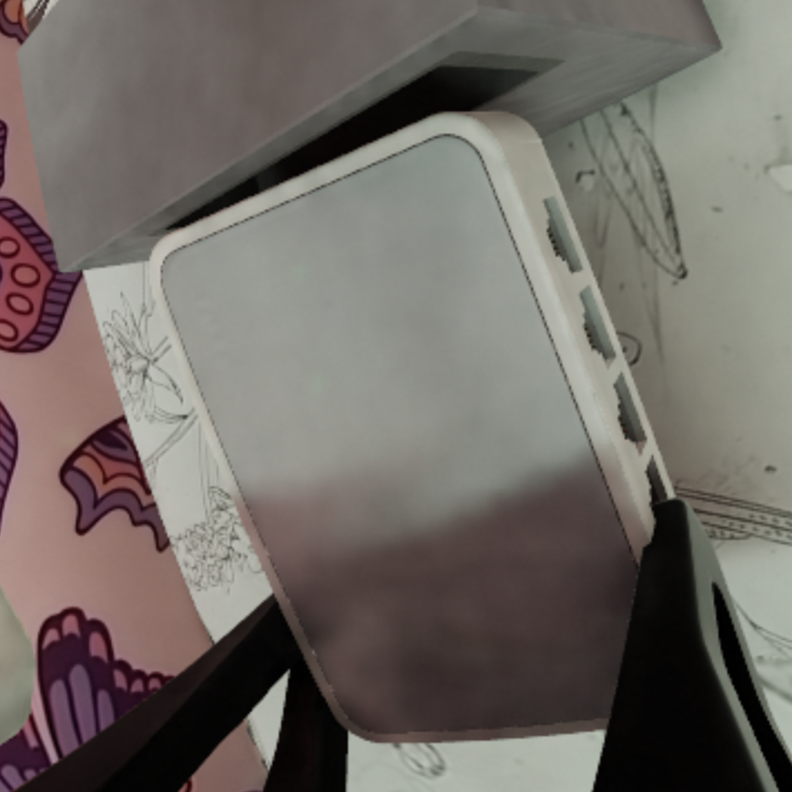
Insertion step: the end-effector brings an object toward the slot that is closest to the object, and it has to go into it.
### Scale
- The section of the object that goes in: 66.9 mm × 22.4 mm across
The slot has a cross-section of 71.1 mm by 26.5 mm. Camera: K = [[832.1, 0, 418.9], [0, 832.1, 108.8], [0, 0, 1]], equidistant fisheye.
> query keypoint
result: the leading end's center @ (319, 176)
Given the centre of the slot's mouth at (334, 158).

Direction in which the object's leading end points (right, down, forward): [-0.35, -0.92, 0.16]
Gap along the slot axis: 3 mm
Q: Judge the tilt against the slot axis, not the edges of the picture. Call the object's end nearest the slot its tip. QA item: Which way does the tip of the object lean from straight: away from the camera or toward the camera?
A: The tip leans 5° toward the camera.
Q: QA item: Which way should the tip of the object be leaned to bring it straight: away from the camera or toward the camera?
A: The tip should be leaned 5° away from the camera.
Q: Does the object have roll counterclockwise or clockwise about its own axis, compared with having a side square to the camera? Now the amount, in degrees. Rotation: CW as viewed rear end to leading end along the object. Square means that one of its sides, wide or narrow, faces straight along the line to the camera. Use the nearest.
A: Counterclockwise, 31°
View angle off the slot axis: 77°
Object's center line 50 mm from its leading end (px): (430, 465)
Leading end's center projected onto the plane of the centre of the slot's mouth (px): (314, 158)
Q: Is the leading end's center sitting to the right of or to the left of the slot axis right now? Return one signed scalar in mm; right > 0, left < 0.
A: -3
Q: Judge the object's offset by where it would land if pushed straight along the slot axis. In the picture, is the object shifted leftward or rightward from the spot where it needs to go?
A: It's shifted leftward.
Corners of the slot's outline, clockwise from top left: (162, 230), (439, 65), (544, 71), (269, 216)
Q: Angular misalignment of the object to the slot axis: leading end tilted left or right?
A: Left
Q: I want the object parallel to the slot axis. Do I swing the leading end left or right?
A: Right
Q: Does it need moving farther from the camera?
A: Yes.
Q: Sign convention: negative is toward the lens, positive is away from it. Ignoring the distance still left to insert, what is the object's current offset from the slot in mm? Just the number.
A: -5
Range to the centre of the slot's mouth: 13.9 cm
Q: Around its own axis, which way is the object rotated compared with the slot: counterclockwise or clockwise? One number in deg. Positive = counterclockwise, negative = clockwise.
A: -14
